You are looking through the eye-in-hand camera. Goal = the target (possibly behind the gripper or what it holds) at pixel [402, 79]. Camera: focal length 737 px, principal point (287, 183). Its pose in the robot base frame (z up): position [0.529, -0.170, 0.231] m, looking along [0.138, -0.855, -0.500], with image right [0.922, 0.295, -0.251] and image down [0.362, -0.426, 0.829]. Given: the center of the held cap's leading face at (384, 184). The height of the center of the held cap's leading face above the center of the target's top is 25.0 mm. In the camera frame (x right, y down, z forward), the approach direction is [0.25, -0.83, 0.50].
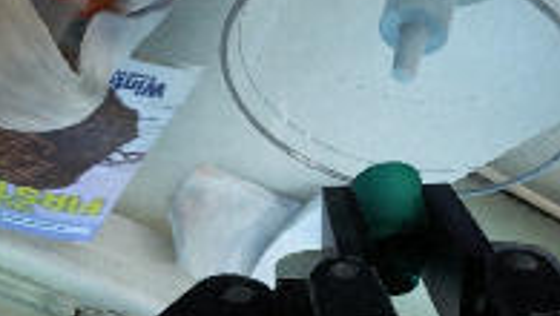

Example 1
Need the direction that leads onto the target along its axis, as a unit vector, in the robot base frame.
[0.00, 0.00, -1.00]
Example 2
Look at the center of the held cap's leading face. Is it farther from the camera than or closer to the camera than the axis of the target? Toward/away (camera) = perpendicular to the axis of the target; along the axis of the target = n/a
Farther
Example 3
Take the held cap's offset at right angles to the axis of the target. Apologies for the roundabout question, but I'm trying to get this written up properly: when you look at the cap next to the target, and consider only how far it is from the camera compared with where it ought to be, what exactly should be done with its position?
Move it closer to the camera
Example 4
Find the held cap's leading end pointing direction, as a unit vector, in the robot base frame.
[-0.21, -0.20, -0.96]
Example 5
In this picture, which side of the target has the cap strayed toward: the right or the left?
It has strayed toward the right.
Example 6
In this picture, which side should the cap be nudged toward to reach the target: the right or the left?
It should be nudged toward the left.
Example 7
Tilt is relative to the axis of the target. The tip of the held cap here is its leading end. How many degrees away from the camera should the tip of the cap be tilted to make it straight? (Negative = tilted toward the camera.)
-8°
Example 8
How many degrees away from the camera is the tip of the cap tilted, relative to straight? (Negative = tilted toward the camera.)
8°
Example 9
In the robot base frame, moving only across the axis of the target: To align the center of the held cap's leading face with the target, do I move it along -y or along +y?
+y
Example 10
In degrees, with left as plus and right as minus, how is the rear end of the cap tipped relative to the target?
-15°
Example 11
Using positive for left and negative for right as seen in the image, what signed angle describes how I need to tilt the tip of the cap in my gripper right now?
-15°
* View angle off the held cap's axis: 52°
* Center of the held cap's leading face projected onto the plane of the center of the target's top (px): (402, 102)
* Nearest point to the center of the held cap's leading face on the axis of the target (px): (382, 163)
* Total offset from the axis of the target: 8.8 mm
